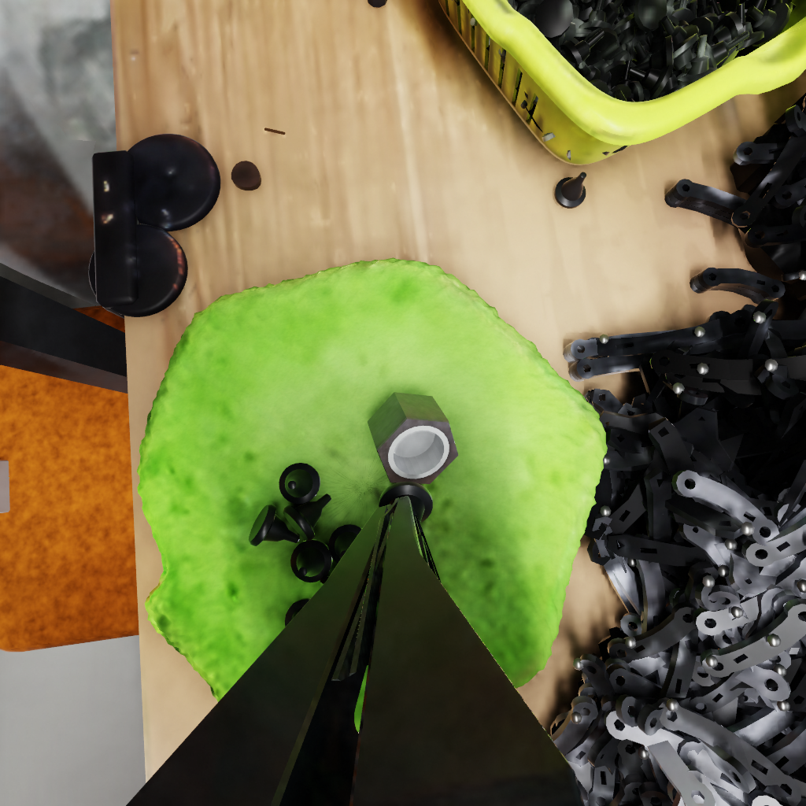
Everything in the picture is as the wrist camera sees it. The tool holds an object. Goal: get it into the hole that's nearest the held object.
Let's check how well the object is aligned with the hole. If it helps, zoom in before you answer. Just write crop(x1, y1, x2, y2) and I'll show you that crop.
crop(310, 360, 470, 520)
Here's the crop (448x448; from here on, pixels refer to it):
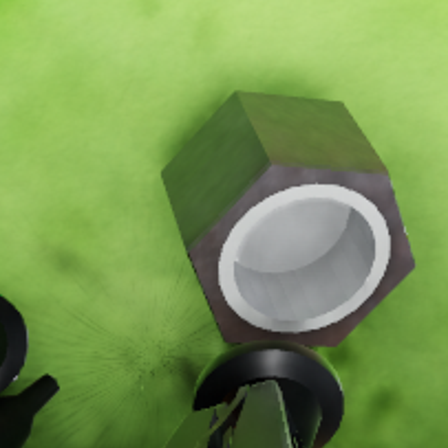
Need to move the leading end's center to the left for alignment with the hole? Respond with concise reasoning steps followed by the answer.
Leading end at (267, 392), hole at (305, 260)
Gap along the axis ≈ 17.2 mm
Pushed straight in, it lands at (232, 298)
Its miss has a component of 81.7 px to the left
Scale that way ≈ 8.48 px/mm
Offset = 81.7 / 8.48 = 9.6 mm
Final answer: No
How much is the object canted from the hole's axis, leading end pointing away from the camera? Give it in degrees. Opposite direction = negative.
4
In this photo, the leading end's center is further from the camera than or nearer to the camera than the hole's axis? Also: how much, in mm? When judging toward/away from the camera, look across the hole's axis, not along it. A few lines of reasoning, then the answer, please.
Leading end at (267, 392), hole at (305, 260)
Gap along the axis ≈ 17.2 mm
Pushed straight in, it lands at (232, 298)
Its miss has a component of 6.5 px further from the camera
Scale that way ≈ 6.73 px/mm
Offset = 6.5 / 6.73 = 1.0 mm
Final answer: 1.0 mm further
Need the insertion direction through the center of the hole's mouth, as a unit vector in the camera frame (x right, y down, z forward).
[-0.23, -0.46, 0.86]
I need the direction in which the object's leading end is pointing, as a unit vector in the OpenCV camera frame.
[-0.05, -0.47, 0.88]
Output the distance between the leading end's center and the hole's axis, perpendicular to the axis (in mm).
9.7
